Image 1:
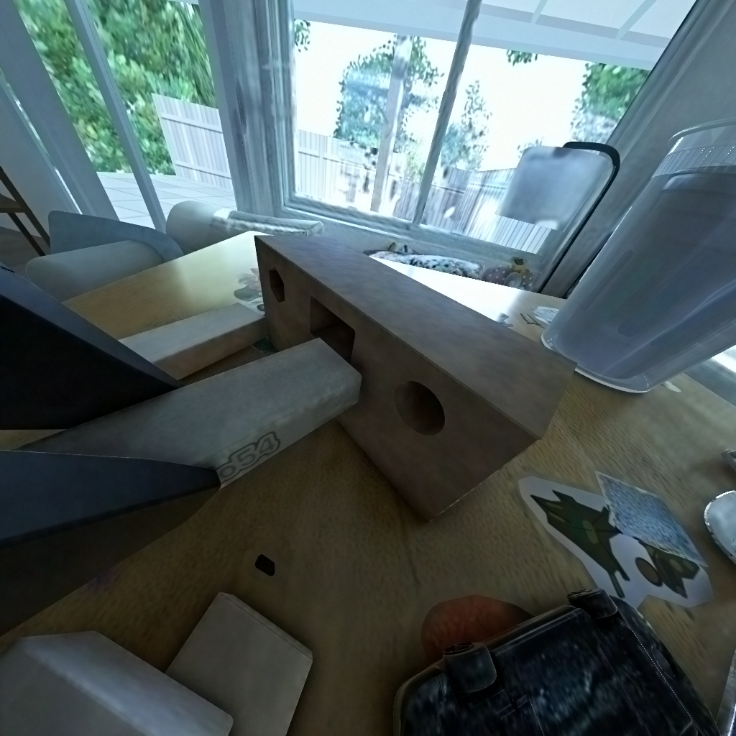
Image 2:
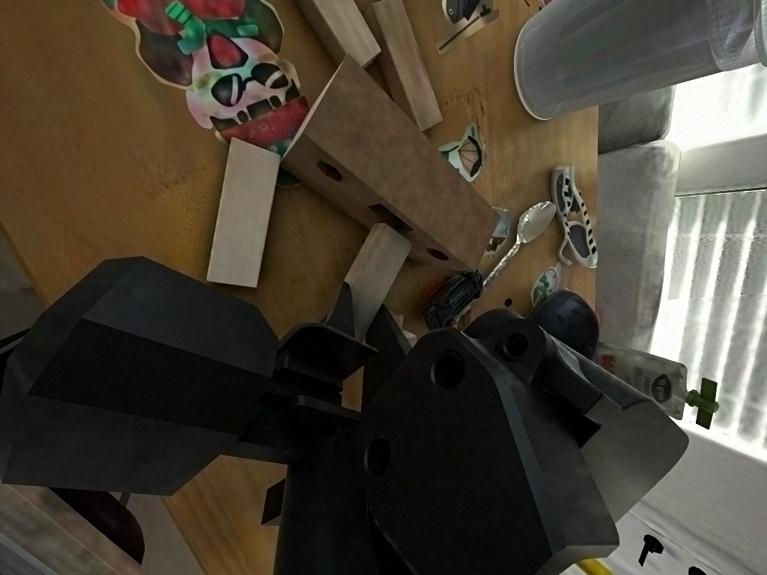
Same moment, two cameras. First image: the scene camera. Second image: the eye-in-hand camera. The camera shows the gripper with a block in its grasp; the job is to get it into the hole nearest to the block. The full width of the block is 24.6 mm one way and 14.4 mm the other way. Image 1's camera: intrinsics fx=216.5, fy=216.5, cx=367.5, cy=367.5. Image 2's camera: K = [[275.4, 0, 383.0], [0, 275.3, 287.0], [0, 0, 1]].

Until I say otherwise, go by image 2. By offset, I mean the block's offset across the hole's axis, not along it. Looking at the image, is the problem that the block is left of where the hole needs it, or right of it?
It's right of it.
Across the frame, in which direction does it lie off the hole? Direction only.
right
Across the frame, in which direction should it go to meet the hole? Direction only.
left
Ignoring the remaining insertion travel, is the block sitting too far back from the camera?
Yes.
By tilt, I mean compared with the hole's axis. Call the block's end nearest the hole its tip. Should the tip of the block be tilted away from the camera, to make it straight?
Yes
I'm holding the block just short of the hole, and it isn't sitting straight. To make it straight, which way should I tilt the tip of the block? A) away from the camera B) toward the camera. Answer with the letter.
A
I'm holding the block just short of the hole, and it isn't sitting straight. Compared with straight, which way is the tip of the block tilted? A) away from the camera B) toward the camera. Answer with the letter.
B
